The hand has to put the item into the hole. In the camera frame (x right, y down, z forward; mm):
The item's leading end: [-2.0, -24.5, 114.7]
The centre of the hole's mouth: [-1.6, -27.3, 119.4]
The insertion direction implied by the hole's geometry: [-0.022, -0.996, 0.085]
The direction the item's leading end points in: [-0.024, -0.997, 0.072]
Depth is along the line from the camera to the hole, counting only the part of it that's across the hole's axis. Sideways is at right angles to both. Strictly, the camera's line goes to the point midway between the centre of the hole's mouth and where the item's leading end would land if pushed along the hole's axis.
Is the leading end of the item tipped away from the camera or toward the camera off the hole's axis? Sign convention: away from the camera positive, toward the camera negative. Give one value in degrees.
-1
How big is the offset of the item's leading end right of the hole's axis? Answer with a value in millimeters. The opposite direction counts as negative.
-1
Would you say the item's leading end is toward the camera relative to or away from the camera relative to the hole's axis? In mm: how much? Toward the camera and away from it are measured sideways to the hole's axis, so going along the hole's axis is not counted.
toward, 4 mm
